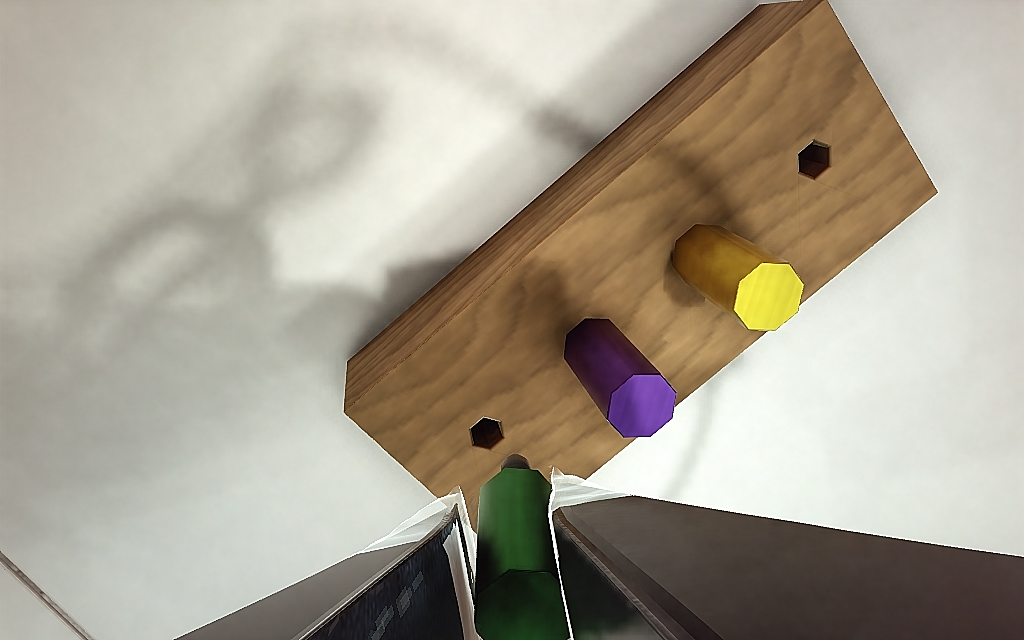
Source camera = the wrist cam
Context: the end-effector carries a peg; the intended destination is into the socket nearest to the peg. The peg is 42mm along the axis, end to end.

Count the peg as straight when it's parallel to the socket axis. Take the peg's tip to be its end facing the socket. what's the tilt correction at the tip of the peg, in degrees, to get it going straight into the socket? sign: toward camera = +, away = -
+8°
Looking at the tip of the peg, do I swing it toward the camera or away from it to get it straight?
Toward
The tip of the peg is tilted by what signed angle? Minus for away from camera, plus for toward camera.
-8°
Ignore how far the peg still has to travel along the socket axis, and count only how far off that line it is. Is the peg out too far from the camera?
No
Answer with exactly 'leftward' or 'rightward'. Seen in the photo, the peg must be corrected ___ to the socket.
leftward
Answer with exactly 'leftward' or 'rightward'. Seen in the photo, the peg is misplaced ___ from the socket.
rightward
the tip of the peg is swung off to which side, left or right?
right
